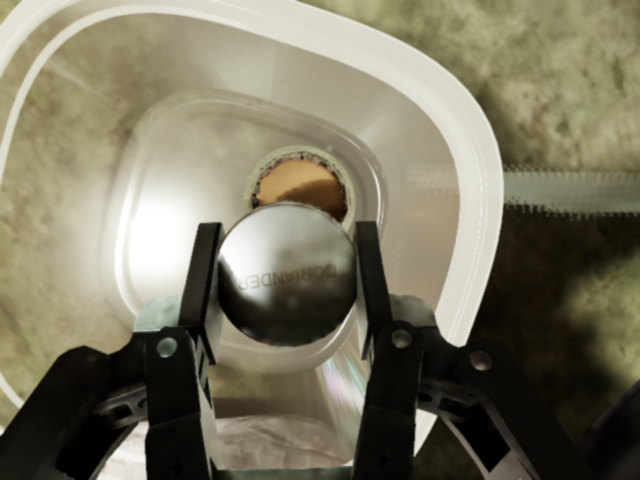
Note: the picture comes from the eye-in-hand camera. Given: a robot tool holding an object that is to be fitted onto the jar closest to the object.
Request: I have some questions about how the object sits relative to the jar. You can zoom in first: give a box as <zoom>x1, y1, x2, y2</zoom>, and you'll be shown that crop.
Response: <zoom>160, 160, 480, 480</zoom>
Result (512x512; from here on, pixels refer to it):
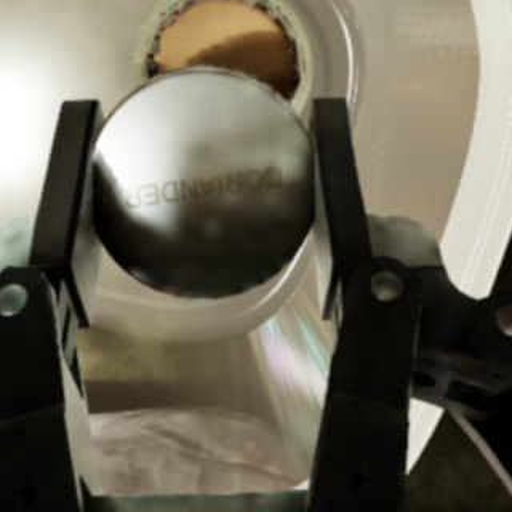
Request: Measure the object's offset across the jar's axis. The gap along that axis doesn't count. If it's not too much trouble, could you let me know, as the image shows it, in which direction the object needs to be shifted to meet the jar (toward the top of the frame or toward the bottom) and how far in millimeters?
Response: Toward the top of the frame, 19.9 mm
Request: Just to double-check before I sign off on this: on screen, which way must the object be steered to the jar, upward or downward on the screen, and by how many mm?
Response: Upward, 19.9 mm
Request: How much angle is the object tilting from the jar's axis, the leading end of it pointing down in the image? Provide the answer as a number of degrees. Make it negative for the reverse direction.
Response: 4
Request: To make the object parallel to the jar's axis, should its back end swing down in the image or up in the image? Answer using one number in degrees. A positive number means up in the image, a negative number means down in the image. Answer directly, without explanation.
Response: -4
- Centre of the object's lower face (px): x=205, y=174
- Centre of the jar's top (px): x=222, y=73
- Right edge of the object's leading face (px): x=315, y=174
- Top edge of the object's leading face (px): x=204, y=64
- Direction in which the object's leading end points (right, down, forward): [-0.03, -0.09, 1.00]
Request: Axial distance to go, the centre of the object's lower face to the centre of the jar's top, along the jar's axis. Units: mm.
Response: Unclear from nearly end-on: probably 4 to 21 mm. A side view would settle it.
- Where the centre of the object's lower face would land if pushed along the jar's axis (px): x=206, y=166
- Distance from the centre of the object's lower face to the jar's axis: 20.2 mm
